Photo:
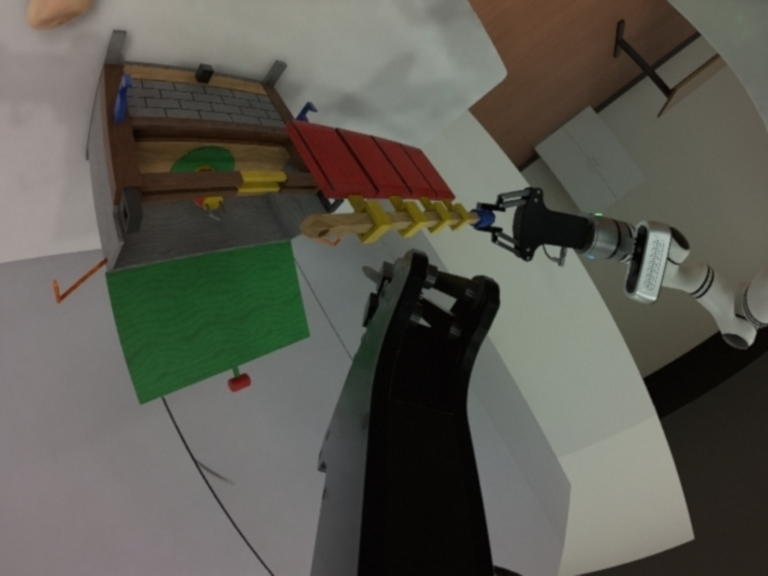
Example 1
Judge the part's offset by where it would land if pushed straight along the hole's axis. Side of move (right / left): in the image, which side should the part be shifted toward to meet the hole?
Left
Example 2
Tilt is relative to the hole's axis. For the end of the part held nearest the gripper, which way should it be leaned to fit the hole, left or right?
left
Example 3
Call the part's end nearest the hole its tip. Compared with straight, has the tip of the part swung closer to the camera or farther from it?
farther
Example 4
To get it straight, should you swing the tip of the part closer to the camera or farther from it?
closer
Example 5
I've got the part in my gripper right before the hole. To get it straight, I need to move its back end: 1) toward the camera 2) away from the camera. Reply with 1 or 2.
2
